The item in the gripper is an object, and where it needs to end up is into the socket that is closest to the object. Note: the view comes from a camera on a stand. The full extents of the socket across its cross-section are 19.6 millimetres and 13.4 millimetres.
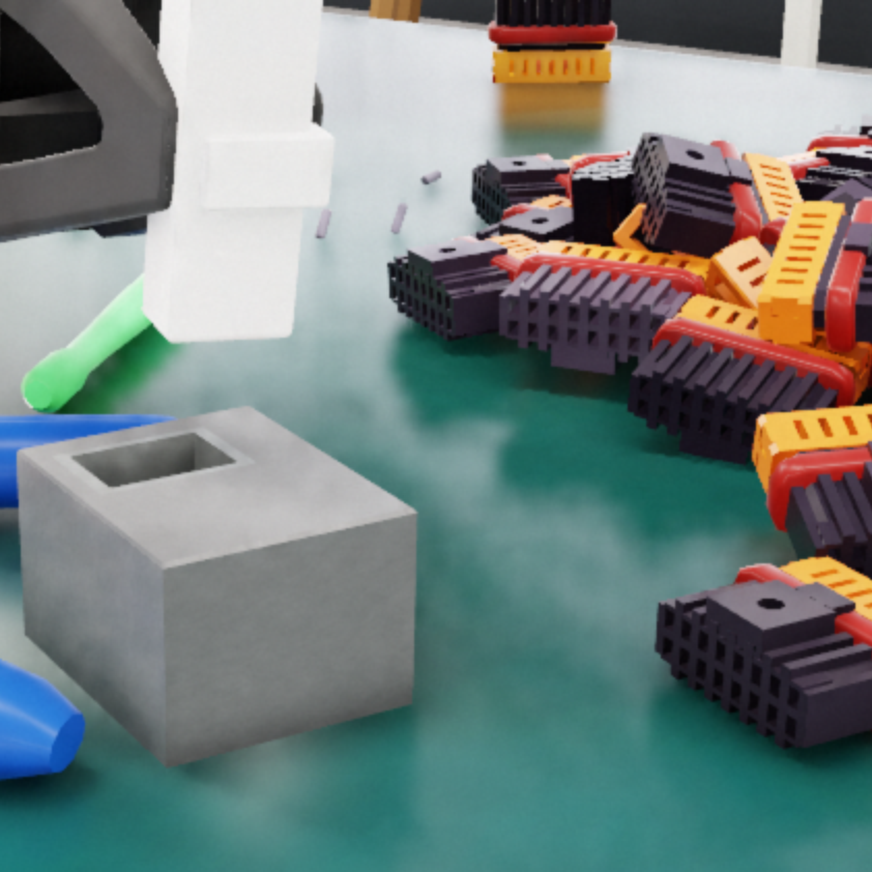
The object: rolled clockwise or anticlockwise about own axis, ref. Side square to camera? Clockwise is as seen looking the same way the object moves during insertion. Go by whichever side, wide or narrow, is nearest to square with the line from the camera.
anticlockwise

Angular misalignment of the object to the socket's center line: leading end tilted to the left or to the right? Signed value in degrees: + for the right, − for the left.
-5

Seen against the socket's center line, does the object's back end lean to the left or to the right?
right

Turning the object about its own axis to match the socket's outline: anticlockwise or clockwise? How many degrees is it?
9° anticlockwise

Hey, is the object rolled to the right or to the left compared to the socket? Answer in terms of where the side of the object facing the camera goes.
left

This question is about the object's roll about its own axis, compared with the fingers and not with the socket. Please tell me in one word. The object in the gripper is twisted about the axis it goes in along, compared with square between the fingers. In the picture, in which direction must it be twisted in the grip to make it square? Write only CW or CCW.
CCW

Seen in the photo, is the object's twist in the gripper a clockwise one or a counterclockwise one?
It's a clockwise twist.

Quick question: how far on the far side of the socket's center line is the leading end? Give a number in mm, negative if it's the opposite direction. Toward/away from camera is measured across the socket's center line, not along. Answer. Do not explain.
3.0

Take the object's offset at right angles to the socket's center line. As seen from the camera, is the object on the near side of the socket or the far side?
far
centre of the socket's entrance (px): (153, 459)
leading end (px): (215, 327)
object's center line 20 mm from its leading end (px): (227, 186)
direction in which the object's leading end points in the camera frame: [-0.08, 0.92, 0.40]
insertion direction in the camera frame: [0.01, 0.93, 0.38]
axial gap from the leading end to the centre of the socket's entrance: 18.1 mm
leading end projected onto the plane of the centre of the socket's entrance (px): (217, 450)
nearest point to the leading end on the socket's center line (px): (150, 335)
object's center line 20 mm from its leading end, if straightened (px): (214, 185)
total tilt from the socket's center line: 5°
